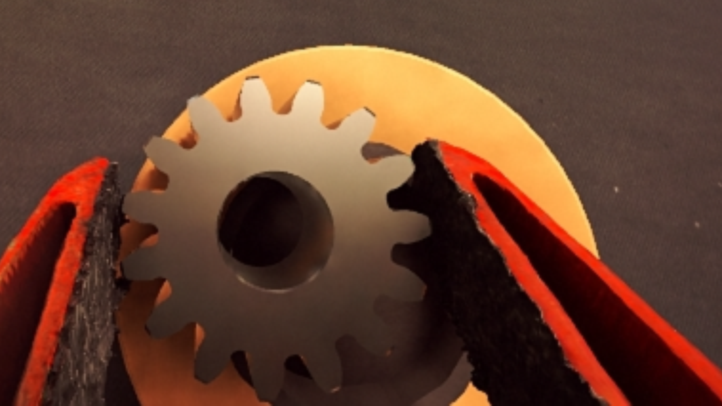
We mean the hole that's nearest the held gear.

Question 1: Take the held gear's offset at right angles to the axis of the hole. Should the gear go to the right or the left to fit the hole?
It should go to the right.
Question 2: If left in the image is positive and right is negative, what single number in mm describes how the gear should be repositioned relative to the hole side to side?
-15.8 mm
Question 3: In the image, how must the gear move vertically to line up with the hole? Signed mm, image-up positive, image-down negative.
-10.6 mm
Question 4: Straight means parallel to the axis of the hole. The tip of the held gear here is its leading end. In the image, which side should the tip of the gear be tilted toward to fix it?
Right
